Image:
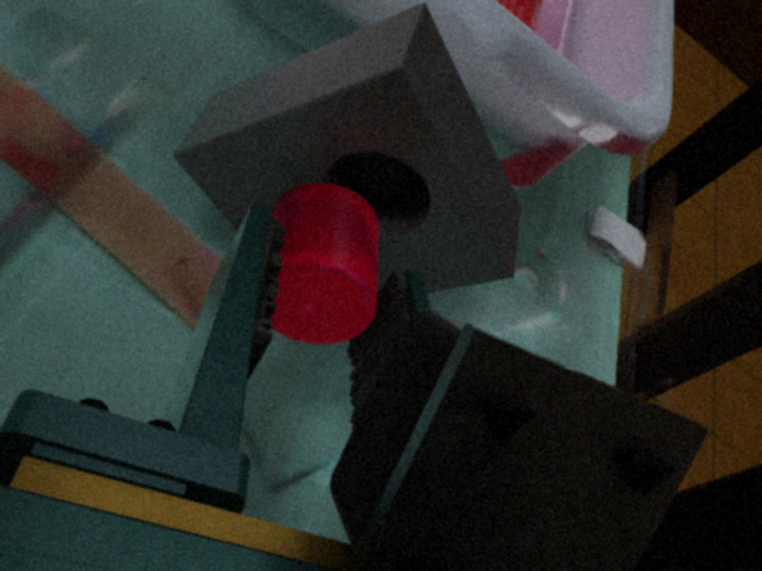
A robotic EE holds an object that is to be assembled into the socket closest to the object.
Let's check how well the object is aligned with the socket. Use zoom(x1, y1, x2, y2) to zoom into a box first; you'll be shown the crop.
zoom(230, 90, 500, 360)
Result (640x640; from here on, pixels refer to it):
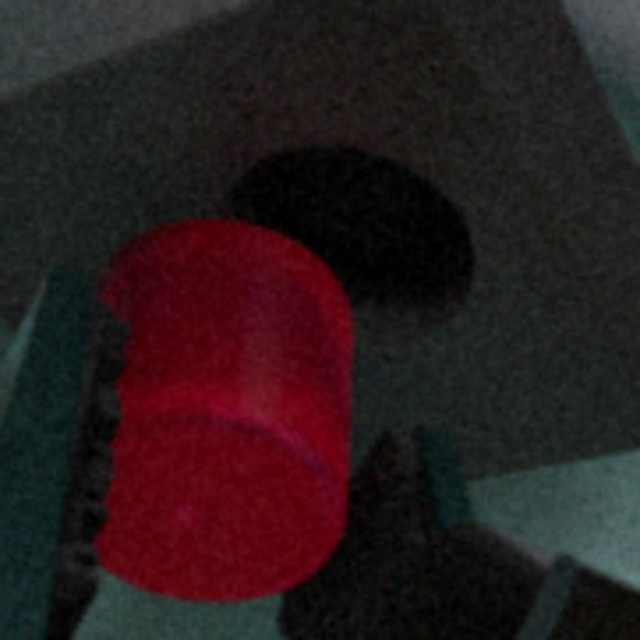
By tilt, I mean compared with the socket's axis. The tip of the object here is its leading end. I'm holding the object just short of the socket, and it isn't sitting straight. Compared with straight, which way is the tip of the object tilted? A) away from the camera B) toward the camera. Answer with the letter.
A
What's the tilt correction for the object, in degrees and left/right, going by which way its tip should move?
8° right
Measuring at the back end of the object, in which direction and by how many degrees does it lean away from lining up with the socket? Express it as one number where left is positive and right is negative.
-8°
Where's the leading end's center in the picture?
[222, 320]
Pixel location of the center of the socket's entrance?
[343, 251]
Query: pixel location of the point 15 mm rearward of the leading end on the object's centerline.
[207, 416]
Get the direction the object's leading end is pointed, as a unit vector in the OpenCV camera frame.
[0.05, -0.73, 0.68]
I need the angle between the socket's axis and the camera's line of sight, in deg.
43°
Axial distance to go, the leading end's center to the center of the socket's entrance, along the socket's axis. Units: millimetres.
15.7 mm
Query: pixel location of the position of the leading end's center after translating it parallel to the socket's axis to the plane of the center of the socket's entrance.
[258, 229]
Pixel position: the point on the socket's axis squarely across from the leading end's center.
[313, 344]
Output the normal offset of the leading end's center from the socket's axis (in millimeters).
10.3 mm
